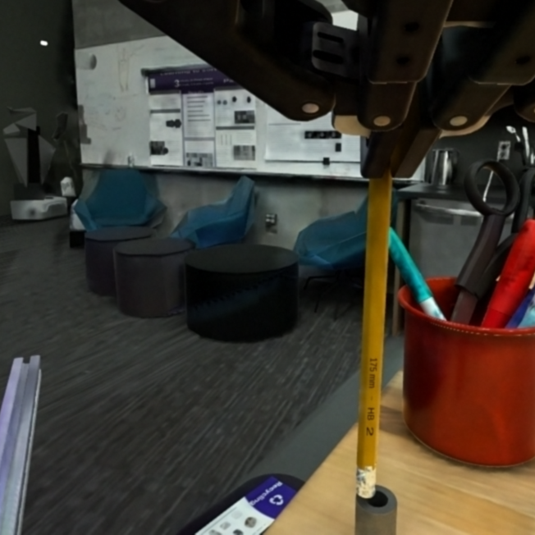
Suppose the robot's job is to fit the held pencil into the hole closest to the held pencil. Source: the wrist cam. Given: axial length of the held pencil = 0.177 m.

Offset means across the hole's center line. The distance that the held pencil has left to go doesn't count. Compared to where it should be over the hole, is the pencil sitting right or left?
left

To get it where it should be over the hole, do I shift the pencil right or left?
right

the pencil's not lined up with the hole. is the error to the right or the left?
to the left

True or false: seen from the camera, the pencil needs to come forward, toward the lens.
False
